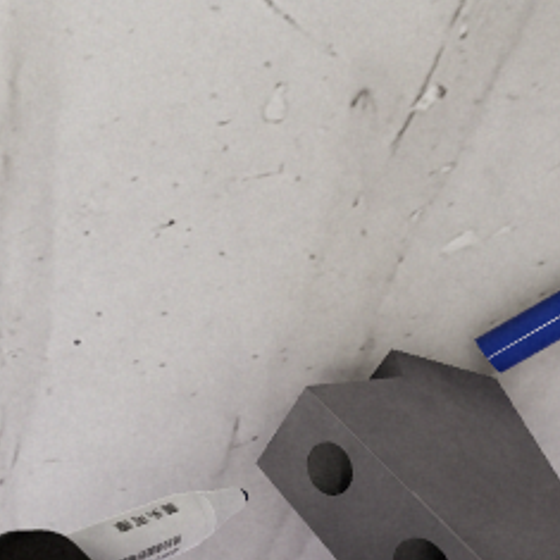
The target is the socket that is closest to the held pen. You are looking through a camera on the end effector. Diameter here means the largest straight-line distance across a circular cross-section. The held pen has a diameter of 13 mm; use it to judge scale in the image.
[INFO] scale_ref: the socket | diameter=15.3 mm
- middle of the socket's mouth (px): x=328, y=468
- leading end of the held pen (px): x=246, y=494
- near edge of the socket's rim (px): x=351, y=464
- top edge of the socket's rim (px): x=322, y=442
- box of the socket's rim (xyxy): [306, 441, 352, 495]
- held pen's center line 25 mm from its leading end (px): x=189, y=517
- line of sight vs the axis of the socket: 40°
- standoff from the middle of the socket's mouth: 31.3 mm
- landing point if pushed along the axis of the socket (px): x=326, y=479
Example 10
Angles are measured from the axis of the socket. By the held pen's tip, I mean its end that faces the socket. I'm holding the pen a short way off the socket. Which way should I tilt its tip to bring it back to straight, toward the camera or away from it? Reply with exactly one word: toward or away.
toward
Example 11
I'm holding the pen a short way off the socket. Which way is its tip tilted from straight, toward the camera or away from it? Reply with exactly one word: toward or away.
away
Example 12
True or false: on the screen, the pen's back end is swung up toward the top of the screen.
False
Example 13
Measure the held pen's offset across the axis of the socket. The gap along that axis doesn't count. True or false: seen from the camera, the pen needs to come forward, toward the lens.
True
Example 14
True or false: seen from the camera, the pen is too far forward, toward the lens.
False
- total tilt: 13°
